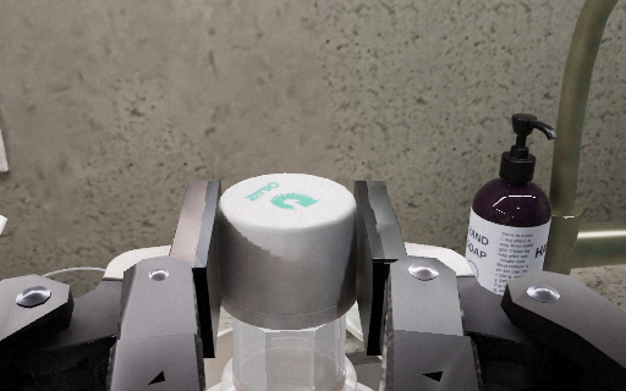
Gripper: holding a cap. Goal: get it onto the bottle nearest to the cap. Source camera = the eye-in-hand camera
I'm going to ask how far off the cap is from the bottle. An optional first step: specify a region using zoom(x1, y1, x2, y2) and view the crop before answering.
zoom(120, 160, 350, 390)
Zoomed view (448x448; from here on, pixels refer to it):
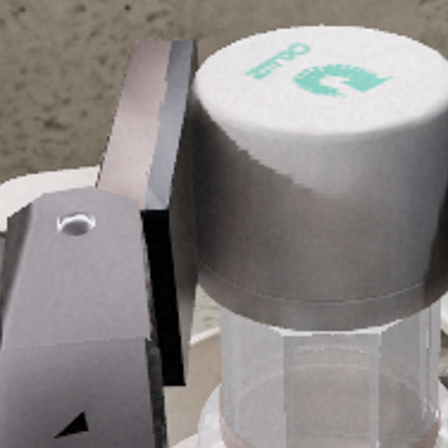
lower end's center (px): (327, 251)
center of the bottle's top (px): (330, 270)
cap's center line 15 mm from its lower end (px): (326, 139)
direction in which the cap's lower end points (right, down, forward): [-0.01, 0.91, 0.42]
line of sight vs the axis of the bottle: 57°
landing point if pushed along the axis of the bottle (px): (327, 258)

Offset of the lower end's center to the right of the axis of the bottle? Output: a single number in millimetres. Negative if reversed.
-0.3

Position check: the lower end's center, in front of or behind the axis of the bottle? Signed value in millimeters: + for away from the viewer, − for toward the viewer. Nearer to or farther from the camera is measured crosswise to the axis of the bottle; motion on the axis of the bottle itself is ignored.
2.5

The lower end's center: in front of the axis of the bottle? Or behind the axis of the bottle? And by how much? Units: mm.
2.5 mm behind
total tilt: 1°
